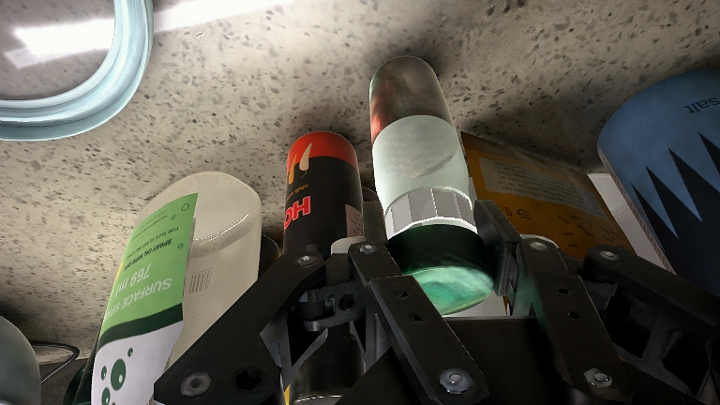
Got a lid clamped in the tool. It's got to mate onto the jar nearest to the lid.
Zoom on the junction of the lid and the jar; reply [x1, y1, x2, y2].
[310, 160, 510, 360]
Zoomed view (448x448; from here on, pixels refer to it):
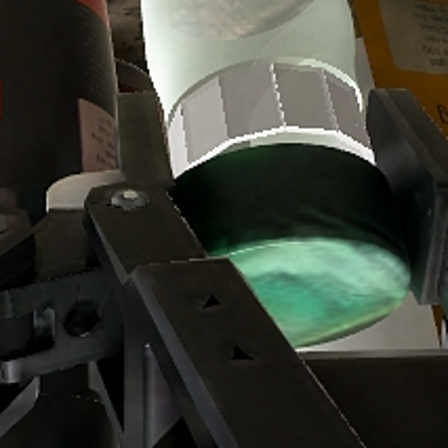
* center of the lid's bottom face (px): [270, 210]

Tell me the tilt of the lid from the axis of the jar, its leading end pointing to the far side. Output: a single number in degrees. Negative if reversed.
0
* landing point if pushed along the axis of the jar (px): [264, 180]
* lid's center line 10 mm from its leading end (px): [278, 262]
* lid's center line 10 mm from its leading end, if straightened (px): [280, 261]
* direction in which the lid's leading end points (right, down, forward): [-0.03, -0.78, 0.62]
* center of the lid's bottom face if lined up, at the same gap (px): [282, 216]
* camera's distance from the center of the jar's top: 17.2 cm

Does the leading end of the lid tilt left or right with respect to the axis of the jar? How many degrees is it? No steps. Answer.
2 degrees right

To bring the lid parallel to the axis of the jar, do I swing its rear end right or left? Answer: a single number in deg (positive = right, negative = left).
2

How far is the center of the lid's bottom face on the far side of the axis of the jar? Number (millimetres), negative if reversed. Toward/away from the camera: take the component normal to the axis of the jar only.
-3
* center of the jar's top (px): [276, 187]

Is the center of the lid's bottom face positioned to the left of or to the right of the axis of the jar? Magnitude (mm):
2 mm left

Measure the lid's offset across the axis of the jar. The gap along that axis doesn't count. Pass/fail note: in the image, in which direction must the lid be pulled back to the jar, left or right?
Right
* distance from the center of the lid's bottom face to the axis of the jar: 3 mm
